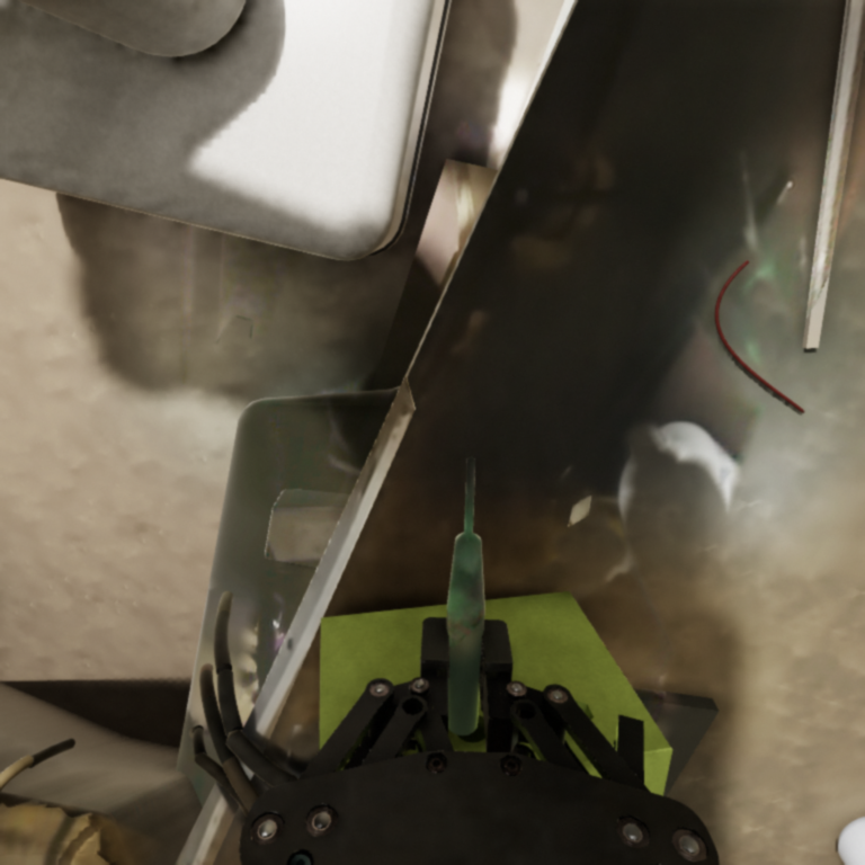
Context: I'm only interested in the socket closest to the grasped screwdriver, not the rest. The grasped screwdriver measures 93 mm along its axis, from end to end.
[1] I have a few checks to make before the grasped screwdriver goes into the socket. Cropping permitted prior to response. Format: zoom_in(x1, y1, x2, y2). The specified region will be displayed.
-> zoom_in(390, 620, 560, 790)
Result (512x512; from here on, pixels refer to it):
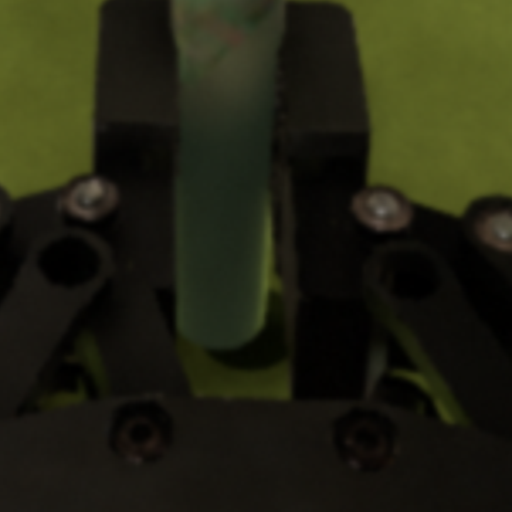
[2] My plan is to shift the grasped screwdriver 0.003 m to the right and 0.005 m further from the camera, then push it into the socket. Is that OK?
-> Yes. It's already straight, so go ahead.
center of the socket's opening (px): (246, 325)
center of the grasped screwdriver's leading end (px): (217, 317)
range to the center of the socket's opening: 21.2 cm
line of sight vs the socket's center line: 42°
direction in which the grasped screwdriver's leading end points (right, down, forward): [-0.01, 0.94, 0.35]
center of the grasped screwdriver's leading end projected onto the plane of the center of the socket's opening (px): (216, 362)
